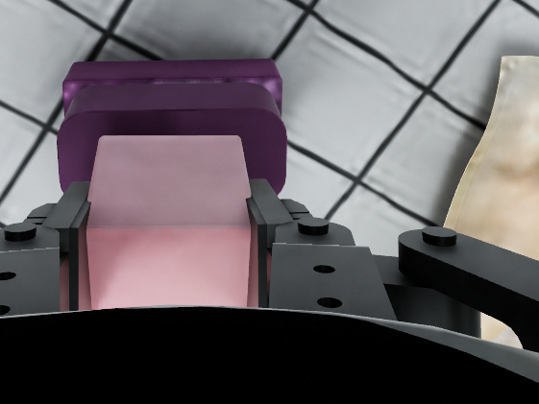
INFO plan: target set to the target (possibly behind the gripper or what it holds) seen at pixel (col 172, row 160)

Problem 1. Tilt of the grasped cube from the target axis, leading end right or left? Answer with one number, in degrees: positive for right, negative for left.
-1
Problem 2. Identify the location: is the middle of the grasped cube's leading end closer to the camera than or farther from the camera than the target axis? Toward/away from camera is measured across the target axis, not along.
farther
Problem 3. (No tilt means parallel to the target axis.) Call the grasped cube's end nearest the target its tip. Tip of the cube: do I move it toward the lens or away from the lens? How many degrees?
Away from the lens, 8°
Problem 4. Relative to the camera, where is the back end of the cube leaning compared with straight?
Away from the camera
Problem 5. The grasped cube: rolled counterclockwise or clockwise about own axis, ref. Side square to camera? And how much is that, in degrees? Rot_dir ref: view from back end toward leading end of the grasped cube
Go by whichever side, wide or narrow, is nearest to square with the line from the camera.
0°
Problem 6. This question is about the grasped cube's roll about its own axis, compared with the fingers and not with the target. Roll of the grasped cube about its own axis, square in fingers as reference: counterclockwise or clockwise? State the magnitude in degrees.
clockwise, 1°
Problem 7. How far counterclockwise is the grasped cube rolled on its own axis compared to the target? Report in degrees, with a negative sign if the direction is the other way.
-1
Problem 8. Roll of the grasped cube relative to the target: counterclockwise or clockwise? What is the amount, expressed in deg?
clockwise, 1°
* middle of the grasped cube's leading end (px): (169, 190)
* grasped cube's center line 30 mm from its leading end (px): (169, 285)
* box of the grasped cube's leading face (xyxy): [98, 133, 240, 244]
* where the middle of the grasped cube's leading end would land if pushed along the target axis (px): (170, 165)
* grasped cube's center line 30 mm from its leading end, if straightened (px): (167, 267)
